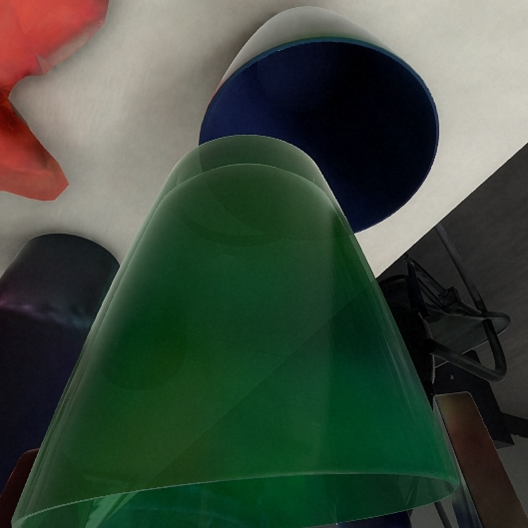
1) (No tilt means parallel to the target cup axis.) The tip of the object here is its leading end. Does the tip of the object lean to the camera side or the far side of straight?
It leans to the camera side, by 7°.

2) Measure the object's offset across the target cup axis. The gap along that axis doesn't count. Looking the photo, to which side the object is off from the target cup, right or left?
Left

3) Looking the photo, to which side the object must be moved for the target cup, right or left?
Right

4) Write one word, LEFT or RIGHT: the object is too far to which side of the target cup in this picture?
LEFT

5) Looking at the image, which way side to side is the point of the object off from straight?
Left

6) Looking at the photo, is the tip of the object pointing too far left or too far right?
It's pointing too far left.

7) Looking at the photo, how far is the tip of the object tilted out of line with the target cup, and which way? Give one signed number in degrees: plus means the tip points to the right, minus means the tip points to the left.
-3°

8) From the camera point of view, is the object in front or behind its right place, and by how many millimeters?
Behind, 8.1 mm

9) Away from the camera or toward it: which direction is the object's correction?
Toward the camera.
